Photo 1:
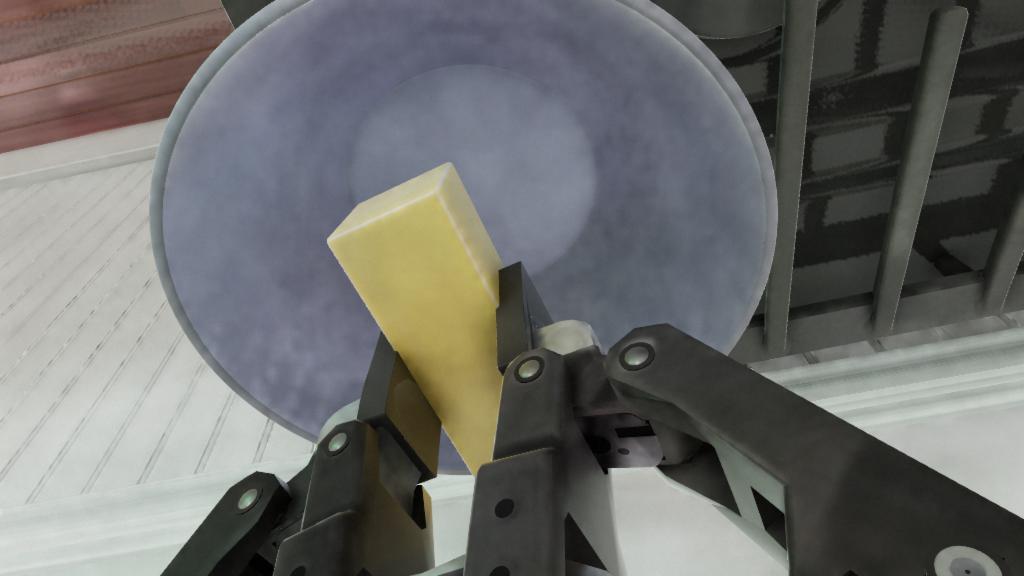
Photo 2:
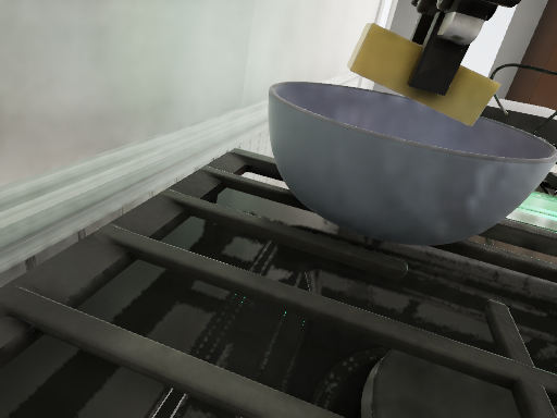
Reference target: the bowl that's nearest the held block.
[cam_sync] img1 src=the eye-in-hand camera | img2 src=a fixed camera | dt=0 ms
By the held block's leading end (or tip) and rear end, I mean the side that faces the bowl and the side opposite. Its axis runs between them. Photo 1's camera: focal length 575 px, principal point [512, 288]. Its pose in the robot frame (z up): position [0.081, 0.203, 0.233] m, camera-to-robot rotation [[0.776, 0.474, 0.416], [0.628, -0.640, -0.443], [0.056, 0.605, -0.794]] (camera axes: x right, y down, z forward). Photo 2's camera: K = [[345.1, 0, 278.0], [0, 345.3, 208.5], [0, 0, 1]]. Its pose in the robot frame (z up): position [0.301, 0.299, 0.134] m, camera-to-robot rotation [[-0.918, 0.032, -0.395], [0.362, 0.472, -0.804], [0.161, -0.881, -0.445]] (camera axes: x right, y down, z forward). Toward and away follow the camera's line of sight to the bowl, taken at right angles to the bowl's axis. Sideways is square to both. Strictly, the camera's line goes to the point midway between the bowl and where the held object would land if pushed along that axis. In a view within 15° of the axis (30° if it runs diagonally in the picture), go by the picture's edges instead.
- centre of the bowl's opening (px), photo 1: [476, 292]
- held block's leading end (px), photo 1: [476, 316]
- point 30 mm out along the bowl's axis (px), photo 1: [477, 368]
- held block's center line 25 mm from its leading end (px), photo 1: [469, 365]
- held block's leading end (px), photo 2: [406, 95]
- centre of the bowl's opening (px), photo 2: [402, 112]
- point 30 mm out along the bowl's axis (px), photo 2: [418, 61]
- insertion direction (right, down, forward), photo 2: [-0.16, 0.88, 0.45]
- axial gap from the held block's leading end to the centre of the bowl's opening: 10.1 mm
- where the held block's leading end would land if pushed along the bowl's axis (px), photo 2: [401, 112]
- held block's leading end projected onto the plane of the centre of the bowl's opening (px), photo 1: [476, 293]

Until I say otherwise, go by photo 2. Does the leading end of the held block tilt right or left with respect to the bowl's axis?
left

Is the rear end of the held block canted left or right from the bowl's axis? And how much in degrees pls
right, 13°

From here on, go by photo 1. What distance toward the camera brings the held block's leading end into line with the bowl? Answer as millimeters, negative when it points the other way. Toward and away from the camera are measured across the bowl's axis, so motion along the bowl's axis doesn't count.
0.4
